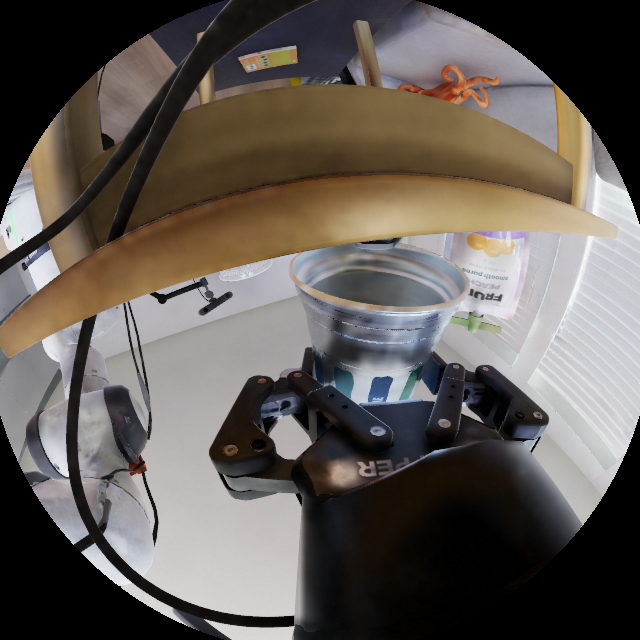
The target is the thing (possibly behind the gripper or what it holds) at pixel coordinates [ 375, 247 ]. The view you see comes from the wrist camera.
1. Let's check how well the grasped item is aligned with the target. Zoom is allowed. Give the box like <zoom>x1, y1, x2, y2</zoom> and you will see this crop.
<zoom>230, 110, 520, 400</zoom>
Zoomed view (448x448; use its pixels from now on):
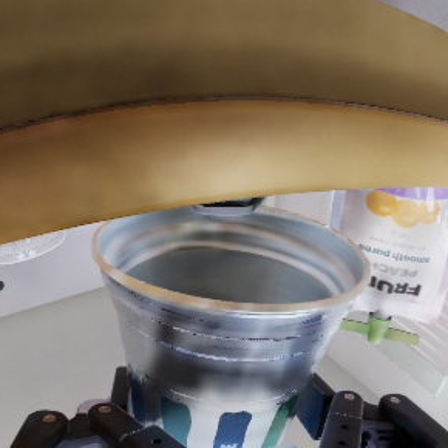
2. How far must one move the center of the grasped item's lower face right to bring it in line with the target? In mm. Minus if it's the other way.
-2.7
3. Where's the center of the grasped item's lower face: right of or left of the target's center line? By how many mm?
2.7 mm right
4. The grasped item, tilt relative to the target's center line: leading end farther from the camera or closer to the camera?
Farther
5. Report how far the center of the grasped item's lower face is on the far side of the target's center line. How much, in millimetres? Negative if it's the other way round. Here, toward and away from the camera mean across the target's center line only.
-1.9
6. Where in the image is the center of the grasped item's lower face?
(232, 233)
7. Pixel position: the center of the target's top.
(224, 212)
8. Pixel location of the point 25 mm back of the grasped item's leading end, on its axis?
(226, 297)
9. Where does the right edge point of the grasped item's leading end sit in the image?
(363, 250)
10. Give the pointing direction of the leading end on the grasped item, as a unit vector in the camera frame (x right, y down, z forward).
[-0.03, -0.83, -0.56]
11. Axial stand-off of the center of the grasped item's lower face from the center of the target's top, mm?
7.2 mm
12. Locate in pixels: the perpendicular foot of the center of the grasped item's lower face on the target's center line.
(225, 231)
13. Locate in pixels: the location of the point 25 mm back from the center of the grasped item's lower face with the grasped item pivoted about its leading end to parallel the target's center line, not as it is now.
(232, 296)
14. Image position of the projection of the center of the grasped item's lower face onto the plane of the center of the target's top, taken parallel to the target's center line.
(232, 213)
